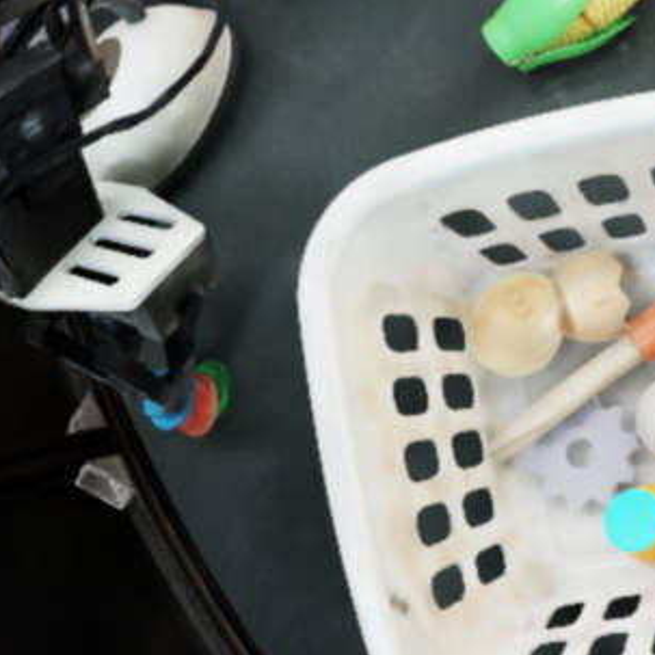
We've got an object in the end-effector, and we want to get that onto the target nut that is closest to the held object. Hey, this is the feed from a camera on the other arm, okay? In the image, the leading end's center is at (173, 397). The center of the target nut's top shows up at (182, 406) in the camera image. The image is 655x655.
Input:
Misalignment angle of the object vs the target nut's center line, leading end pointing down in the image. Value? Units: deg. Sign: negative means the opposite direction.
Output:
15

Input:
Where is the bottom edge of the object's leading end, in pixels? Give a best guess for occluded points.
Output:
(168, 430)

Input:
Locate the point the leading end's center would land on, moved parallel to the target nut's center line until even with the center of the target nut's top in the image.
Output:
(184, 395)

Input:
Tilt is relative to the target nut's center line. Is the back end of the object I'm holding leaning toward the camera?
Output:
Yes.

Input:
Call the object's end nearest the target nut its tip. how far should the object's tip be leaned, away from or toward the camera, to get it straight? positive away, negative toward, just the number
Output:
-5°
